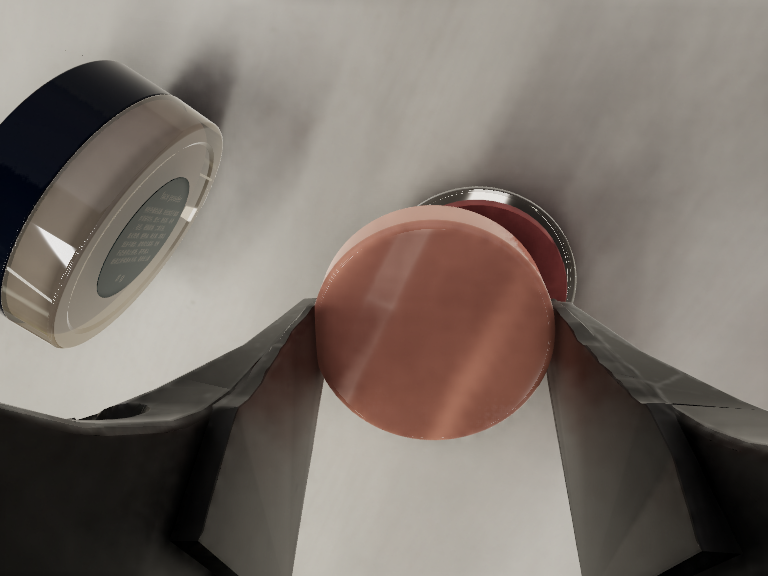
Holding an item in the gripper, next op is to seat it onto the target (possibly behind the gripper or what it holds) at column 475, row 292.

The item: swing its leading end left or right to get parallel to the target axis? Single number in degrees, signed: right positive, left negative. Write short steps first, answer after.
Leading end at (431, 315)
10 mm back along its center line: (431, 333)
If it were straight, that would be at (428, 333)
The difference has a component of 3.1 px right
At about 4.33 px/mm, that's 3.1 / 4.33 = 0.7 mm
Its back end leans asin(0.7 / 10) = 4° that way, so its leading end points left
Answer: 4
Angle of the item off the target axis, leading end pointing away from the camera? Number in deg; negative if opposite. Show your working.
If it were straight, the item would be seen about 25° from end-on
It's seen about 24° from end-on
Its back end leans 25 - 24 = 1° towards the camera, so its leading end points away from the camera
Answer: 1
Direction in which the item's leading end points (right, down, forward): [0.07, -0.36, 0.93]
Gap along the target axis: 17.4 mm
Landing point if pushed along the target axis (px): (435, 289)
